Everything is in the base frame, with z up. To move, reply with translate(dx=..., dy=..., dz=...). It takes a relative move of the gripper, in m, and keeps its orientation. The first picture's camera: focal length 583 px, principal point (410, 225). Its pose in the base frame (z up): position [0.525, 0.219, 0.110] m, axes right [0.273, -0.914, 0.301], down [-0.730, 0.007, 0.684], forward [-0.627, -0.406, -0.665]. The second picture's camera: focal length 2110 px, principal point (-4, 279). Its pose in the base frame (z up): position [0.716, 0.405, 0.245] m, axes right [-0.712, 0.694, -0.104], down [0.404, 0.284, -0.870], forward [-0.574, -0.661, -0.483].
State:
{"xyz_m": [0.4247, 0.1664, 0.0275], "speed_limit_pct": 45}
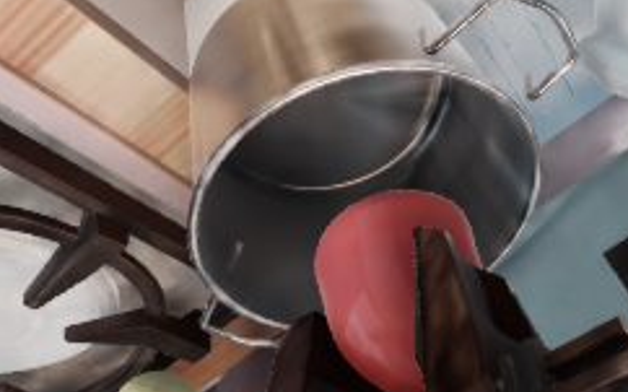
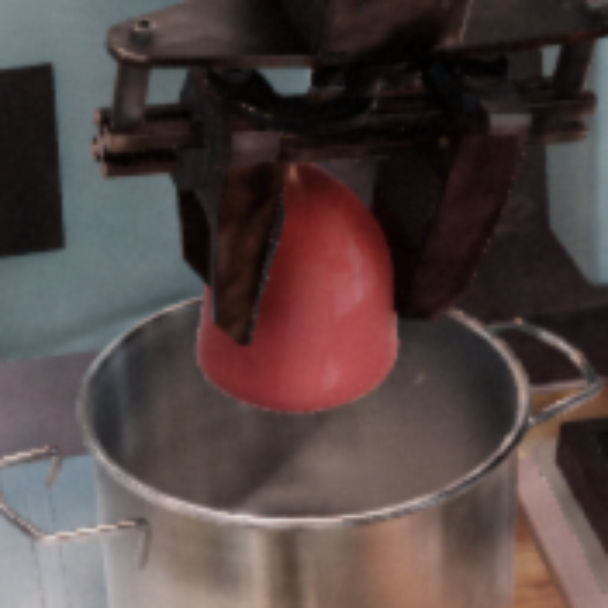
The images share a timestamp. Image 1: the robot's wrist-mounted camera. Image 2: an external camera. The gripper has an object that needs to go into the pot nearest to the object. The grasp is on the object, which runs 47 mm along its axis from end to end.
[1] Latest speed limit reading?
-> 45%
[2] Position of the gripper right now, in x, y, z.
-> [0.4247, 0.1664, 0.0275]
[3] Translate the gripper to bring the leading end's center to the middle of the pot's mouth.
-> translate(dx=0.0036, dy=0.0027, dz=-0.0025)
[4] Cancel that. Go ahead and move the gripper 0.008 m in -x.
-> translate(dx=-0.0080, dy=0.0000, dz=0.0000)
